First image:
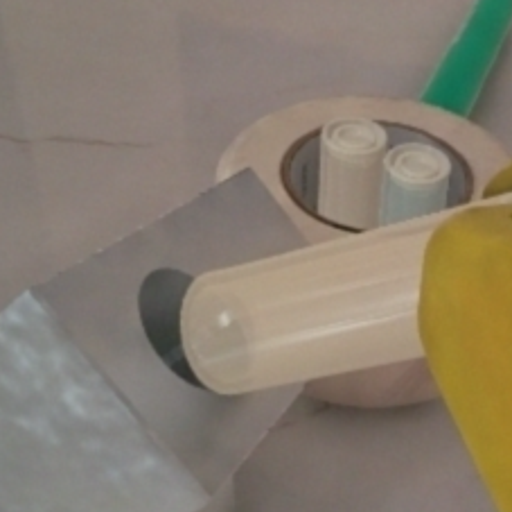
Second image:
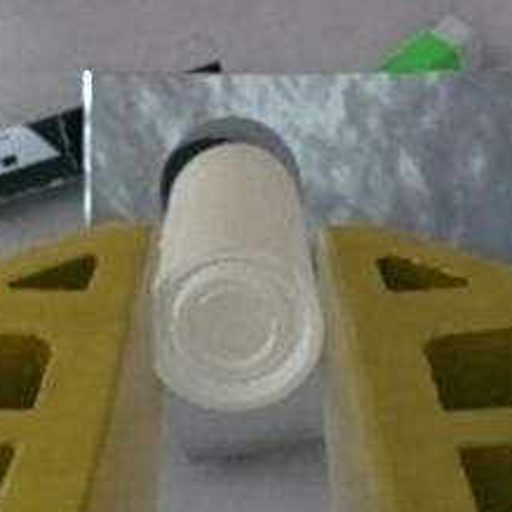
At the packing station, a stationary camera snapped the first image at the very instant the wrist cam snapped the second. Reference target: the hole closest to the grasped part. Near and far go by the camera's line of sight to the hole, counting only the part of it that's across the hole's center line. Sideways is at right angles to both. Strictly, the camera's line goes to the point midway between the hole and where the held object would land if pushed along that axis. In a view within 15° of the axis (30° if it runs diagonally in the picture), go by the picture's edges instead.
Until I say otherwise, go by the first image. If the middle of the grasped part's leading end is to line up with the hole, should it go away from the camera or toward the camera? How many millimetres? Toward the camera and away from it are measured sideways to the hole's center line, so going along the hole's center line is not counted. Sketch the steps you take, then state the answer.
Leading end at [223, 333], hole at [195, 329]
Gap along the axis ≈ 2.8 mm
Pushed straight in, it lands at [207, 345]
Its miss has a component of 0.0 px away from the camera
Scale that way ≈ 4.92 px/mm
Offset = 0.0 / 4.92 = 0.0 mm
Answer: 0.0 mm
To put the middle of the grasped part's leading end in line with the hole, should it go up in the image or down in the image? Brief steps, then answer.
Leading end at [223, 333], hole at [195, 329]
Gap along the axis ≈ 2.8 mm
Pushed straight in, it lands at [207, 345]
Its miss has a component of 19.5 px down in the image
Scale that way ≈ 8.27 px/mm
Offset = 19.5 / 8.27 = 2.4 mm
Answer: up
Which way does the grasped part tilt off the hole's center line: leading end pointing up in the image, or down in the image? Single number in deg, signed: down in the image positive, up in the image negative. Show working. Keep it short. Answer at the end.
Leading end at [223, 333]
20 mm back along its center line: [361, 301]
If it were straight, that would be at [343, 247]
The difference has a component of 53.8 px down in the image
At about 8.91 px/mm, that's 53.8 / 8.91 = 6.0 mm
Its back end leans asin(6.0 / 20) = 17° that way, so its leading end points up in the image
Answer: -17
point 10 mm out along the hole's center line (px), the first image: [252, 287]
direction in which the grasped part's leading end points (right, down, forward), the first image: [-0.88, 0.20, 0.43]
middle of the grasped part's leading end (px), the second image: [235, 206]
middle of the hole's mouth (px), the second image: [232, 187]
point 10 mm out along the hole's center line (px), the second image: [243, 182]
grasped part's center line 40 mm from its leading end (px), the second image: [232, 328]
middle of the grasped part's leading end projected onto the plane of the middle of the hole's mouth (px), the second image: [232, 207]
